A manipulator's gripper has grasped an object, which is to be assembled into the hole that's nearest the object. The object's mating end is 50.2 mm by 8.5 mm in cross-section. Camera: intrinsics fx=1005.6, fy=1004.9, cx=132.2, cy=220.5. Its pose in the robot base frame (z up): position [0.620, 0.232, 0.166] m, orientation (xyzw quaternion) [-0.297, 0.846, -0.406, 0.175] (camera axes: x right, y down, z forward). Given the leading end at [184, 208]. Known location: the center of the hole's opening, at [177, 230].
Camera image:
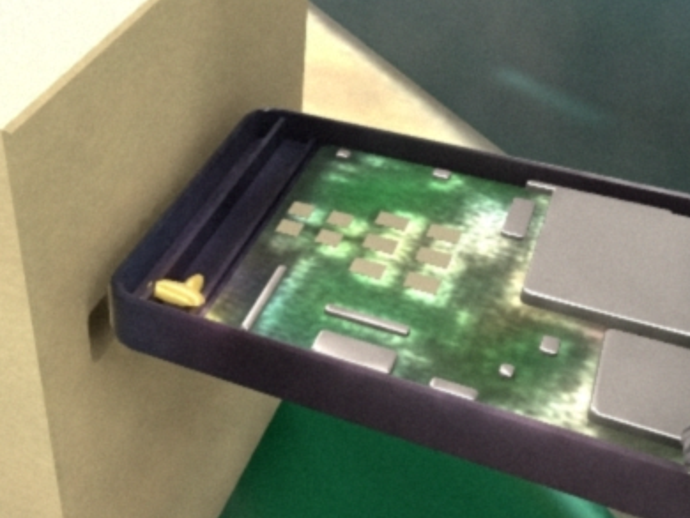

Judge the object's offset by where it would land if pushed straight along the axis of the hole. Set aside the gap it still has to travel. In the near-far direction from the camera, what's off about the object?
It's too near the camera.
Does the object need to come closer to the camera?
No.
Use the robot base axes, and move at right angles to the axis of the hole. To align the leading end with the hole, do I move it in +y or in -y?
-y
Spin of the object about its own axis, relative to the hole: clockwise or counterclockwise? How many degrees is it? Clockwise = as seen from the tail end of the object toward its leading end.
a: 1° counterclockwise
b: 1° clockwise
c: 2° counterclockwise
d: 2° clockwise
d
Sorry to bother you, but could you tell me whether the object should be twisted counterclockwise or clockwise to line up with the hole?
Counterclockwise
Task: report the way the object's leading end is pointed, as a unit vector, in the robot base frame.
[0.97, 0.23, 0.00]
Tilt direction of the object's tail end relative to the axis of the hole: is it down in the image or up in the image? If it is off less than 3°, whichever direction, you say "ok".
ok
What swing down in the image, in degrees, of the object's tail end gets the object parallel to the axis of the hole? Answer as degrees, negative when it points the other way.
0
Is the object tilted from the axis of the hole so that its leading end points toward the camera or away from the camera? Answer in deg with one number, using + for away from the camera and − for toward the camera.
-1
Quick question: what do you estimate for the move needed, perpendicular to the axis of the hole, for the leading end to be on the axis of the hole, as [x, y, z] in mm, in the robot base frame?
[0.7, -3.4, -7.2]
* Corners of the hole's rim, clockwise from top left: [246, 117], [245, 165], [92, 369], [86, 316]
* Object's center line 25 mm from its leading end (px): [363, 255]
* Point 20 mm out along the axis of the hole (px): [309, 267]
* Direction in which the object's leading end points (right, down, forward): [-0.89, -0.24, 0.39]
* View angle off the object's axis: 70°
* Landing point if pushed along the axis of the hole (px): [165, 203]
